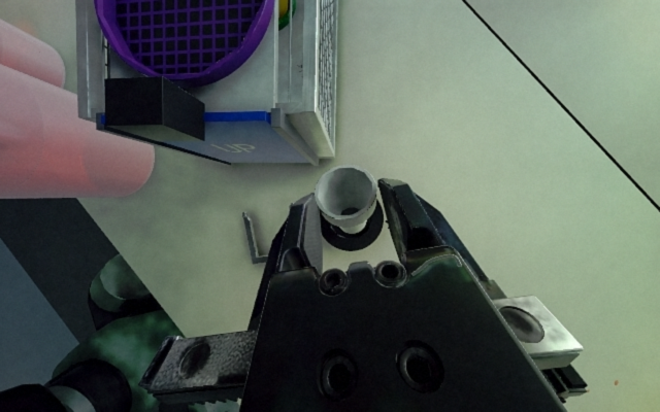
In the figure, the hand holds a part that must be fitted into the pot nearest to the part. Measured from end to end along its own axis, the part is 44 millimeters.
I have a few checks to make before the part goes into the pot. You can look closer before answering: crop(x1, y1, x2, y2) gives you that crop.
crop(290, 170, 400, 280)
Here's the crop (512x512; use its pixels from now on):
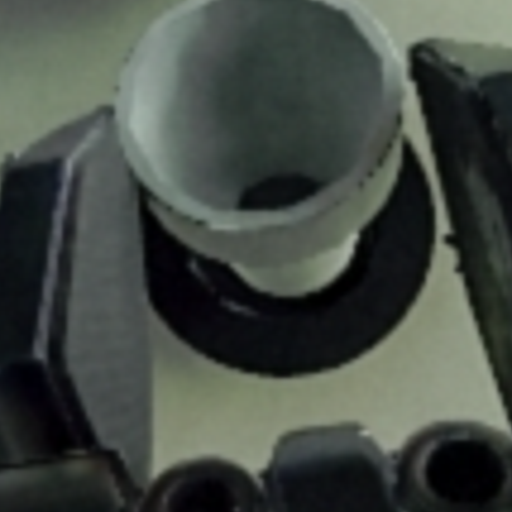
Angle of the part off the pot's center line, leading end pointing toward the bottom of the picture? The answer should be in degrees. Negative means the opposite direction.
+27
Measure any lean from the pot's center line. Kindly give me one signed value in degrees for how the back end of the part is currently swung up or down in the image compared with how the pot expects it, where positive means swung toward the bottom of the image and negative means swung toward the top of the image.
-27°
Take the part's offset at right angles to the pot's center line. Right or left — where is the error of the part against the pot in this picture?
Right
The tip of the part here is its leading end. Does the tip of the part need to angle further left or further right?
Further left
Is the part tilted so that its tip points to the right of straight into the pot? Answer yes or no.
yes
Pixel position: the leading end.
(288, 233)
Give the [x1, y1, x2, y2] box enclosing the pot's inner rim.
[186, 132, 373, 318]
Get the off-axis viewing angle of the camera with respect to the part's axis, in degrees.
22°
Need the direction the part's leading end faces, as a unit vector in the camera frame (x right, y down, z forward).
[0.18, 0.42, 0.89]
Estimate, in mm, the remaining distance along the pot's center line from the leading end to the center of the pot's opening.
Can't tell exactly when looking along the axis: roughly 0 to 11 mm. A look from the side would help.
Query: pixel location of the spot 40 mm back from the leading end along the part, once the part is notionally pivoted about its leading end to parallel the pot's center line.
(289, 269)
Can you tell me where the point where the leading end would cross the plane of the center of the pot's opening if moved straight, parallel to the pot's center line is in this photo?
(288, 228)
